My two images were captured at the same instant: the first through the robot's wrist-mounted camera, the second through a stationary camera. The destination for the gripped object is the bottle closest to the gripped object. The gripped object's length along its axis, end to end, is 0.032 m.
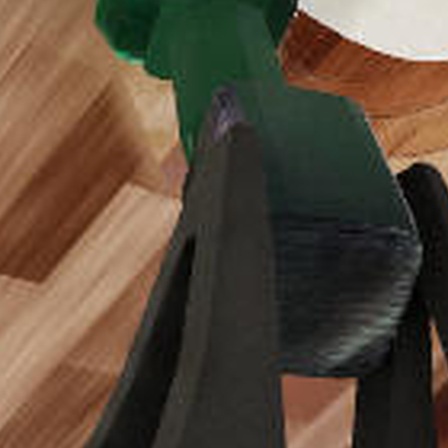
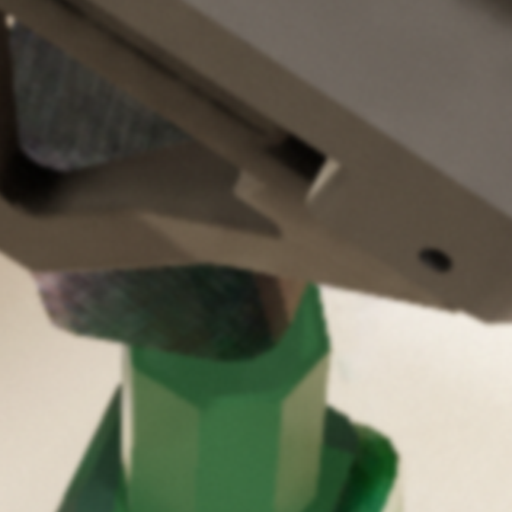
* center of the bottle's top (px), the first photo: [240, 137]
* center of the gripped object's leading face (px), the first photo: [275, 157]
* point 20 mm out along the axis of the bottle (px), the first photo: [261, 228]
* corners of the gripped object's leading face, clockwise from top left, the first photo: [218, 72], [374, 101], [327, 235], [173, 215]
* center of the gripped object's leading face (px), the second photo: [193, 236]
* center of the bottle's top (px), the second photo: [226, 324]
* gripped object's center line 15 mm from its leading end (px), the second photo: [164, 150]
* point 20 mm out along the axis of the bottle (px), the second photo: [232, 208]
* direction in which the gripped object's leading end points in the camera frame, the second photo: [0.16, 0.55, 0.82]
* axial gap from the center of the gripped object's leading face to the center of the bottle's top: 9 mm
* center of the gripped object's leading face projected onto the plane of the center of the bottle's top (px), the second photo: [191, 290]
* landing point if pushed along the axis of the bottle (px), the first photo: [264, 119]
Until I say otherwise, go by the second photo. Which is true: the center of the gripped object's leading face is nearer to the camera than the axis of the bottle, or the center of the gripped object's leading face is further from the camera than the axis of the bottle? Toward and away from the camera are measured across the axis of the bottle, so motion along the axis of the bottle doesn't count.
further
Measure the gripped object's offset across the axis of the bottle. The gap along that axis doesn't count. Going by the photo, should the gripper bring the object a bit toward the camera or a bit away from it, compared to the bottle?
A bit toward the camera, 5 mm.
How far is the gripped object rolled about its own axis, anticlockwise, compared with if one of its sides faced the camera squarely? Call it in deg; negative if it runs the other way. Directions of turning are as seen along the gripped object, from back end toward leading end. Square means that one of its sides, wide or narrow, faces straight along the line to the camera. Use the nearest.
-34
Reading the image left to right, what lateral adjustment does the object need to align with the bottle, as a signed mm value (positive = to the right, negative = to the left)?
+4 mm
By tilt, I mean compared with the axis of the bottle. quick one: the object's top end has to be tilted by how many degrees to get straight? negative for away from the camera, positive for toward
-2°
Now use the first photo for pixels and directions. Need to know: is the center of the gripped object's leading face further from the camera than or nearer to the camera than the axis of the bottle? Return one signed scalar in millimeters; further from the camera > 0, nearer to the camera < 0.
-3
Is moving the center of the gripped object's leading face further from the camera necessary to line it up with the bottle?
yes
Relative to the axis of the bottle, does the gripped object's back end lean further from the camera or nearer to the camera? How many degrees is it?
nearer, 13 degrees
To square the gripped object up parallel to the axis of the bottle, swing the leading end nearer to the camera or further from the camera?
nearer
